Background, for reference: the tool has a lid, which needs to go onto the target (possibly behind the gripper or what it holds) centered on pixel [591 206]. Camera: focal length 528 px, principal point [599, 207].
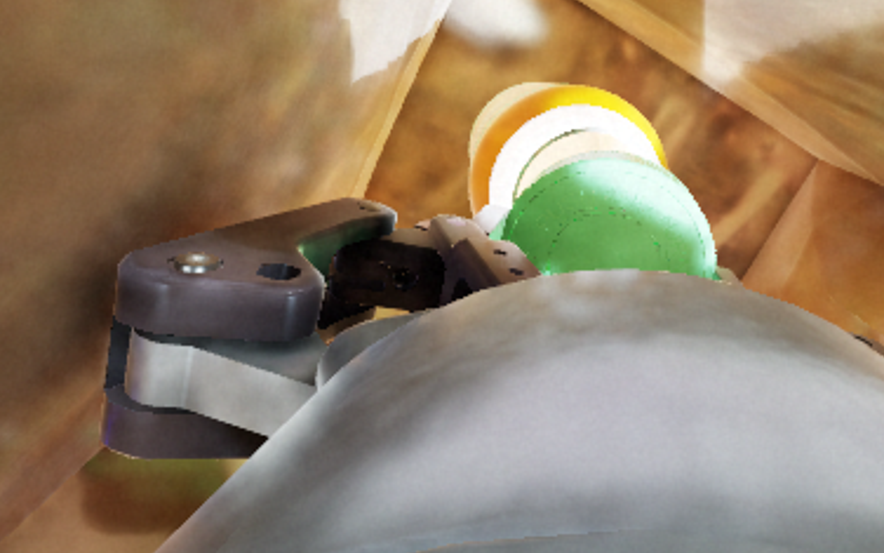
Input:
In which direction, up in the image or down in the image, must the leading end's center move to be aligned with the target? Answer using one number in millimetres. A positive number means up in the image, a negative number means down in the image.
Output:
10.5

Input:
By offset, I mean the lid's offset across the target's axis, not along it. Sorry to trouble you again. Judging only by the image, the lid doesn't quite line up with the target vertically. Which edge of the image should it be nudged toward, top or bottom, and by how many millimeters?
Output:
Top, 10.5 mm

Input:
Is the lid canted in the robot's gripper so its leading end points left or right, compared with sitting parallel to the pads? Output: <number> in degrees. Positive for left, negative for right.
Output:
0

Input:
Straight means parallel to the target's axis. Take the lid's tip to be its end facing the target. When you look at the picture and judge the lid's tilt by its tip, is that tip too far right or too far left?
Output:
The tip is too far right.

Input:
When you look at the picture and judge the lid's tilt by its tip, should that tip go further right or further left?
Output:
The tip should go further left.
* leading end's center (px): [605, 250]
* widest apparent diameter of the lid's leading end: 201 px
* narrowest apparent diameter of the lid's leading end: 191 px
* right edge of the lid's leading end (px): [706, 251]
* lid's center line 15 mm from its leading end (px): [604, 265]
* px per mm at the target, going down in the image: 2.6
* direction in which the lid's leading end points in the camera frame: [0.01, -0.24, 0.97]
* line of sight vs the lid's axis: 19°
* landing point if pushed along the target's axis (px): [592, 233]
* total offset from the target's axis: 10.5 mm
